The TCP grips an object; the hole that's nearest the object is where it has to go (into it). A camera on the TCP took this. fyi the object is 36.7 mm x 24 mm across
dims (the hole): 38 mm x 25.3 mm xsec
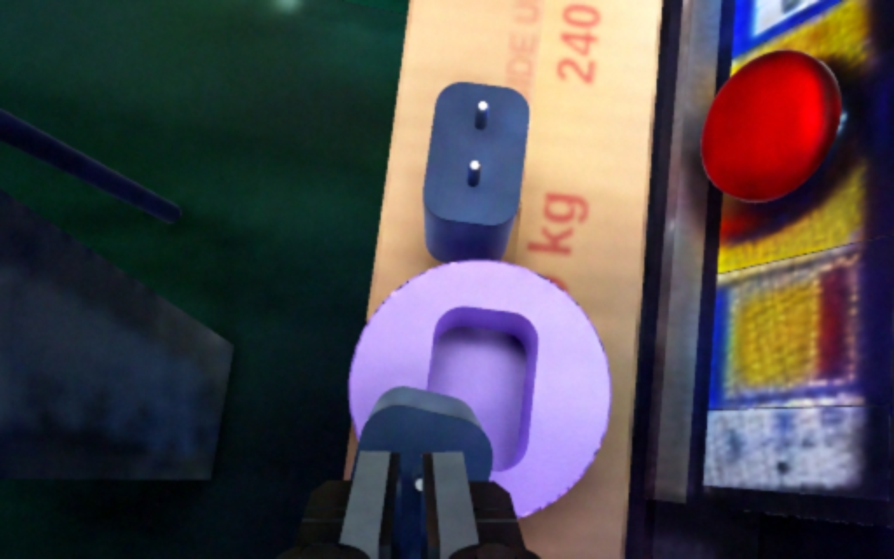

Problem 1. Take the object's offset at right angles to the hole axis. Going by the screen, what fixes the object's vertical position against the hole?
Bring it higher
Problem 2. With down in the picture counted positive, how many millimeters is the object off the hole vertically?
19 mm
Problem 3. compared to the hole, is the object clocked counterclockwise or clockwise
clockwise
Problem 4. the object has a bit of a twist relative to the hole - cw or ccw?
cw
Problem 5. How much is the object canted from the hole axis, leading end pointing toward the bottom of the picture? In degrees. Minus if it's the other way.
-10
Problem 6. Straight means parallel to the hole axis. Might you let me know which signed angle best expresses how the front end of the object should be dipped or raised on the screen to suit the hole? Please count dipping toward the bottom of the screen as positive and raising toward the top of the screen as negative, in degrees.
+10°
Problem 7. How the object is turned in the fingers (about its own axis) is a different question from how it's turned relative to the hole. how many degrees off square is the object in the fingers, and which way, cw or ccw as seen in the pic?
13° cw
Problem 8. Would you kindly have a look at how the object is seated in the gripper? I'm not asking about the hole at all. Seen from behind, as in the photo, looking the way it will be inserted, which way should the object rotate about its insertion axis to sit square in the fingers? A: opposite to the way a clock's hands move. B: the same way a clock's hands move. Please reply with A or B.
A
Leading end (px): x=413, y=470
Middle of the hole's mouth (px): x=480, y=387
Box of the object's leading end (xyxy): [350, 385, 476, 555]
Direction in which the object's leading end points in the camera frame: [-0.03, 0.04, 1.00]
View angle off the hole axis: 6°
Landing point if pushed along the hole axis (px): x=413, y=470
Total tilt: 10°
